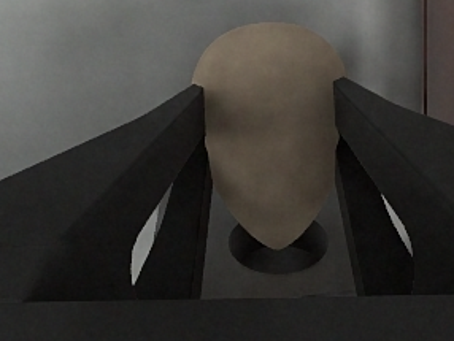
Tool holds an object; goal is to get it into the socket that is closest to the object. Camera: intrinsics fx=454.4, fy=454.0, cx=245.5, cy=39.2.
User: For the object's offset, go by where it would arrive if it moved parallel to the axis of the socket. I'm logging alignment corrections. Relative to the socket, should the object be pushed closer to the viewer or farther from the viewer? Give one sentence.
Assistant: It should be pushed farther from the viewer.

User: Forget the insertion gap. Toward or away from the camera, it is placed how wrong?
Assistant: Too much toward the camera

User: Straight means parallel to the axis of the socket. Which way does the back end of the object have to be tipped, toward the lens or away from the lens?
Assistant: Toward the lens

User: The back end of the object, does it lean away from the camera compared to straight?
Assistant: Yes

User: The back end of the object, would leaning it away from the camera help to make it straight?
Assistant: No
